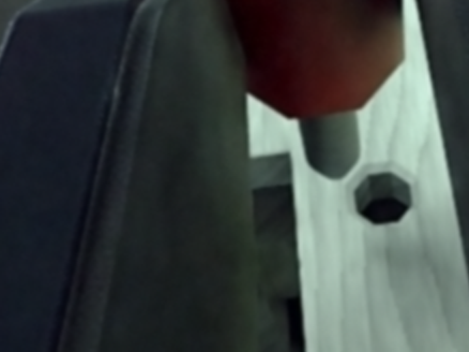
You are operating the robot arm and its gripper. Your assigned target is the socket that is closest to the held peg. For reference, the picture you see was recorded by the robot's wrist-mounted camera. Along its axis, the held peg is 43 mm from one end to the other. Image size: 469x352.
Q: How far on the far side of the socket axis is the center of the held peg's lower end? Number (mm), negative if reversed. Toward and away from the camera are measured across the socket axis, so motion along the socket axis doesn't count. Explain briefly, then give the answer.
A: Lower end at (335, 168), socket at (382, 194)
Gap along the axis ≈ 14.9 mm
Pushed straight in, it lands at (347, 228)
Its miss has a component of 29.0 px to the near side
Scale that way ≈ 7.34 px/mm
Offset = 29.0 / 7.34 = 4.0 mm
Final answer: -4.0
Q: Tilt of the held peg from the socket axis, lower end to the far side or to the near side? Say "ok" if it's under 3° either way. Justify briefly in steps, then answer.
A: If it were straight, the held peg would be seen about 30° from end-on
It's seen about 29° from end-on
Its tail end leans 30 - 29 = 1° to the near side, so its lower end points to the far side
Final answer: ok
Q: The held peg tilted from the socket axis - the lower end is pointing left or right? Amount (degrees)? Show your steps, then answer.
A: Lower end at (335, 168)
20 mm back along its center line: (318, 64)
If it were straight, that would be at (314, 61)
The difference has a component of 4.1 px right
At about 10.93 px/mm, that's 4.1 / 10.93 = 0.4 mm
Its tail end leans asin(0.4 / 20) = 1° that way, so its lower end points left
Final answer: 1° left
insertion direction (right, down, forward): [0.10, 0.60, 0.79]
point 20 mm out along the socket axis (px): (371, 106)
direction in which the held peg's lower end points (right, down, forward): [0.08, 0.59, 0.81]
